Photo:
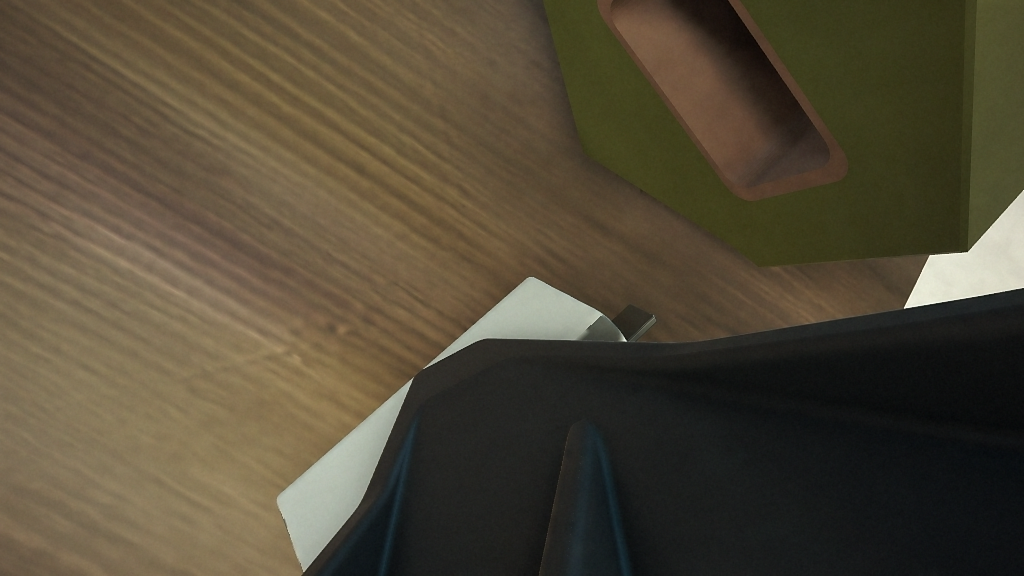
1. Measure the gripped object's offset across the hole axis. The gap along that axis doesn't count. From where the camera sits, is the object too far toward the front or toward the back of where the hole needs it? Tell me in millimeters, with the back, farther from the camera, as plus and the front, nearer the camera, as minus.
+7.7 mm
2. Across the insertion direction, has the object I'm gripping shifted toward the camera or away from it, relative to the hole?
It has shifted away from the camera.
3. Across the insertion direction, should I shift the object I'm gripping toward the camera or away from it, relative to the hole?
I should shift it toward the camera.
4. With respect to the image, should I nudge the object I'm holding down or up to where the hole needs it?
up
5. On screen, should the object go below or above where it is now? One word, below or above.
above
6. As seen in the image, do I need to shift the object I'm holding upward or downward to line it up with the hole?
upward
